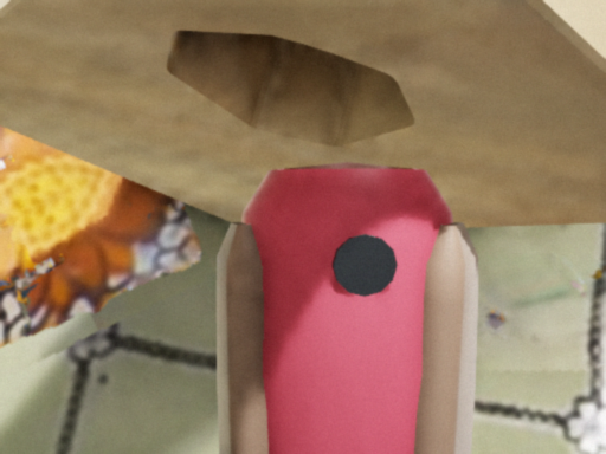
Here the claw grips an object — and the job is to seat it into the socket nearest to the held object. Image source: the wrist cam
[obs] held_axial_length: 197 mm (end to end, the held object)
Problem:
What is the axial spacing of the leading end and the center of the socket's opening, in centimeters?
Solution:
1.3 cm
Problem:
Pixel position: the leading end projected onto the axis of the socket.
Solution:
[263, 181]
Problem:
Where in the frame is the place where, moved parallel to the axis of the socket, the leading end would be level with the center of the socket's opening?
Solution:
[373, 59]
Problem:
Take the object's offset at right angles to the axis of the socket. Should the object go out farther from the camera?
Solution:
Yes
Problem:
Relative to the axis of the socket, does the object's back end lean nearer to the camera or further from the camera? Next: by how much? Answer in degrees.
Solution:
further, 16°
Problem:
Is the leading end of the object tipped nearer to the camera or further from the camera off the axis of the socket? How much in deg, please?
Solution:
nearer, 16°
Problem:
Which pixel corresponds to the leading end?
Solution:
[347, 162]
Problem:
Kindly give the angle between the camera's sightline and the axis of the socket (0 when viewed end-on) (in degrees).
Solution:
67°
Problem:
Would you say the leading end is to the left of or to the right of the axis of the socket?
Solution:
right
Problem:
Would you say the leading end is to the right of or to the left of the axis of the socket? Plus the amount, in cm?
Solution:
right, 0.9 cm
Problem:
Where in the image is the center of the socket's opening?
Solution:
[287, 93]
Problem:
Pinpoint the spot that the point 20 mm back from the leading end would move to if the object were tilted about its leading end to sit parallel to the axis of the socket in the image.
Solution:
[305, 332]
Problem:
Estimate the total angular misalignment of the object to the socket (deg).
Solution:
21°
